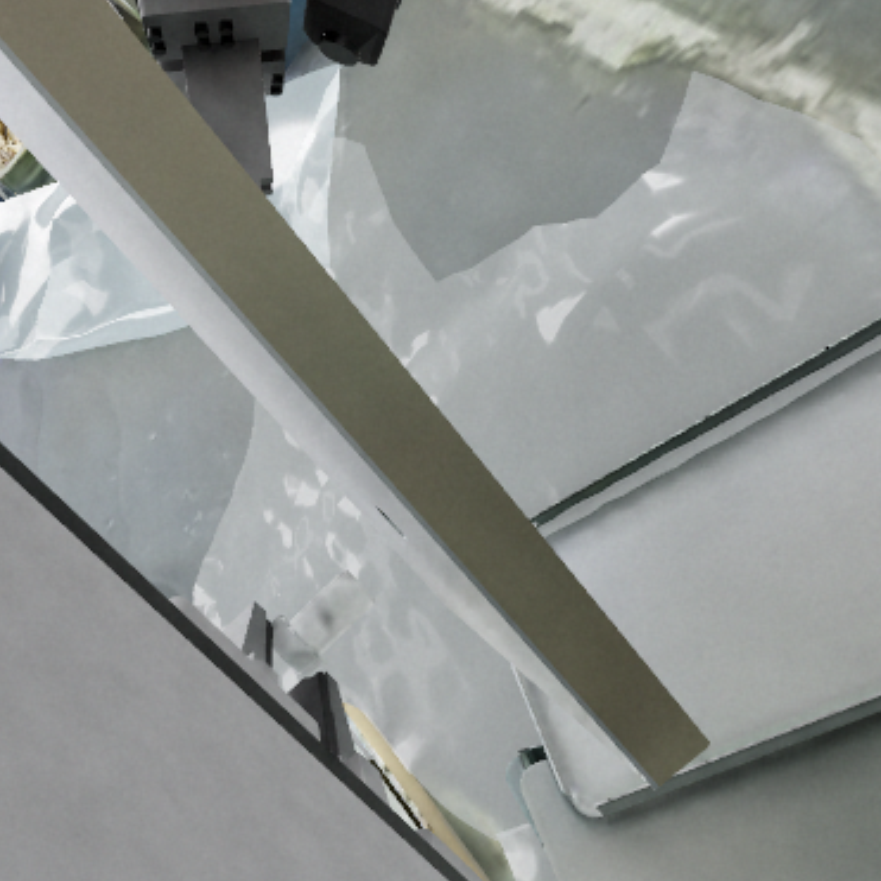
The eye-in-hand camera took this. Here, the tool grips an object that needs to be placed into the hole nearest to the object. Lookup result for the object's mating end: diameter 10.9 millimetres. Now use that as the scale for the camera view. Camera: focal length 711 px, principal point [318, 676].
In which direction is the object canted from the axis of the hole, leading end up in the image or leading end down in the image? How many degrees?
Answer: 0°

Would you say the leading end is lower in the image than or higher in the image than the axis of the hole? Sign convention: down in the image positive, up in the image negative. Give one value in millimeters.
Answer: 5

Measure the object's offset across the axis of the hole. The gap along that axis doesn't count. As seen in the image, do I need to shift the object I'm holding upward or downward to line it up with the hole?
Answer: upward

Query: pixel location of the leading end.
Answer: [361, 584]

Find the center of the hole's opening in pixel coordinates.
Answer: [392, 523]

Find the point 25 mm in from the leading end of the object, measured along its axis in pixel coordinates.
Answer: [285, 656]

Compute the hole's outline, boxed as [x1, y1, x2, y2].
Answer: [375, 505, 408, 541]

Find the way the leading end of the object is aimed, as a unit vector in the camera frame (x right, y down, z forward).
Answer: [0.72, -0.68, -0.12]

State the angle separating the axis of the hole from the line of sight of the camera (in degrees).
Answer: 87°

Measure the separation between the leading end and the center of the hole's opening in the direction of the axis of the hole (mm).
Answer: 15 mm

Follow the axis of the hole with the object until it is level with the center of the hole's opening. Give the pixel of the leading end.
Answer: [408, 539]

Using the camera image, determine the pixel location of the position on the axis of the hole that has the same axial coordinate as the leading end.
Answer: [346, 568]

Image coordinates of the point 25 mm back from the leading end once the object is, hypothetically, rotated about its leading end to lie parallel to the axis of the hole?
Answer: [286, 656]
